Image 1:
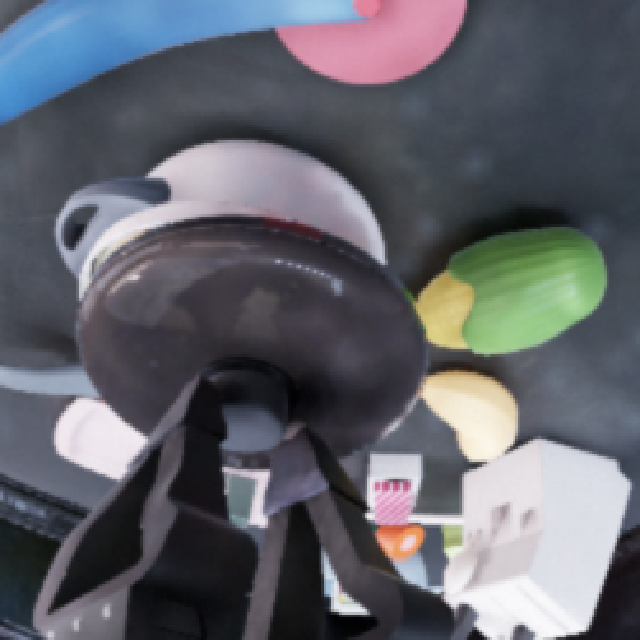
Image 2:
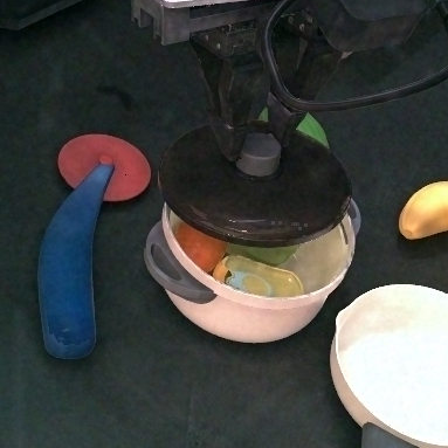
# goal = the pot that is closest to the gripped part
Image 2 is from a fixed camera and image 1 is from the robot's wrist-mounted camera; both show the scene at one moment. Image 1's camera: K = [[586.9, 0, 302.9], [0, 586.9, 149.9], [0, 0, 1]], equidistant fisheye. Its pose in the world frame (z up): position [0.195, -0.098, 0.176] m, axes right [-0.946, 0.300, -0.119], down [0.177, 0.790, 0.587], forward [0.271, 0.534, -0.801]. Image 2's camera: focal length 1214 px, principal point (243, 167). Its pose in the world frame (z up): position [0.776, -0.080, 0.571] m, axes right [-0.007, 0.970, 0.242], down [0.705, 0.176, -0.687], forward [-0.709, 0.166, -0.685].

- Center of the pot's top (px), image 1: (230, 339)
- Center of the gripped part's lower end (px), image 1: (250, 358)
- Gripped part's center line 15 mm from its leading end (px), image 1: (245, 393)
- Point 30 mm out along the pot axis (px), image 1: (213, 411)
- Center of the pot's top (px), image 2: (261, 221)
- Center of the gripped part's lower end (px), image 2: (254, 185)
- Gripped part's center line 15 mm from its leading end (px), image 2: (257, 165)
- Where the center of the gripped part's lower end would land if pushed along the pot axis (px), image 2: (248, 202)
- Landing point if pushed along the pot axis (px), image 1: (258, 323)
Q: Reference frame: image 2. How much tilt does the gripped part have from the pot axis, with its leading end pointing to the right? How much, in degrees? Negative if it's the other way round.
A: 9
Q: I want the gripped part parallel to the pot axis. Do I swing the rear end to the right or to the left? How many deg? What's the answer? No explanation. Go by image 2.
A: 9 deg right
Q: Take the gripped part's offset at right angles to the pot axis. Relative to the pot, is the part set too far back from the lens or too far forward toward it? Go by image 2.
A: Too far back from the lens, 11.2 mm.
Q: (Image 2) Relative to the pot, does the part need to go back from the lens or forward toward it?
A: Forward toward the lens, 11.2 mm.
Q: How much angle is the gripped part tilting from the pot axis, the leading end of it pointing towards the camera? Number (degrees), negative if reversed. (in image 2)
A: 6
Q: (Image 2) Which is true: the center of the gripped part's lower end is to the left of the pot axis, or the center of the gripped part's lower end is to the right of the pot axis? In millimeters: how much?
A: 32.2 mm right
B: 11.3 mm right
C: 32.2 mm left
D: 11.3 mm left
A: D
